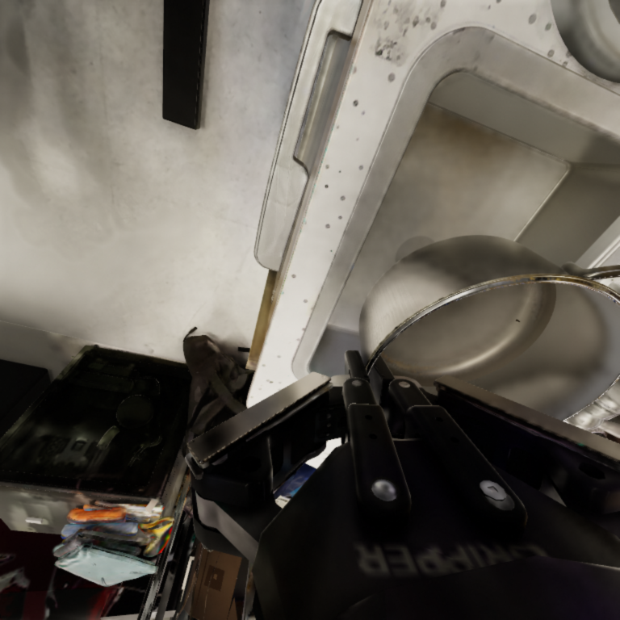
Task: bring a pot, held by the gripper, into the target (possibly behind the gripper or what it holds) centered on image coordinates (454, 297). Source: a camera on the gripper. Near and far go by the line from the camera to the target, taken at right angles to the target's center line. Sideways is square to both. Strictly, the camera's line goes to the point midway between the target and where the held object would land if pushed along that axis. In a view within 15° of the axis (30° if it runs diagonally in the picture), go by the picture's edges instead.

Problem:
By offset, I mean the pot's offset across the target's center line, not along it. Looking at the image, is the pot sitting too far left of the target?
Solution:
Yes
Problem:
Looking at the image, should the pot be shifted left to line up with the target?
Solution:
No
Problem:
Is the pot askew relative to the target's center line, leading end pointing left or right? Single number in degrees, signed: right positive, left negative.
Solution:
1
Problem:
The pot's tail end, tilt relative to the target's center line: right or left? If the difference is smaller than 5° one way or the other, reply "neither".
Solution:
neither
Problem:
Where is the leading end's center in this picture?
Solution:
[443, 312]
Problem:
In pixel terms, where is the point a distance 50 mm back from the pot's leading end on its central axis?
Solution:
[476, 368]
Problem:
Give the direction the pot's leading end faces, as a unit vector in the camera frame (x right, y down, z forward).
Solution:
[0.01, -0.60, 0.80]
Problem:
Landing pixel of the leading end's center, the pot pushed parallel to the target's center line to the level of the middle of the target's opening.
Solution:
[434, 298]
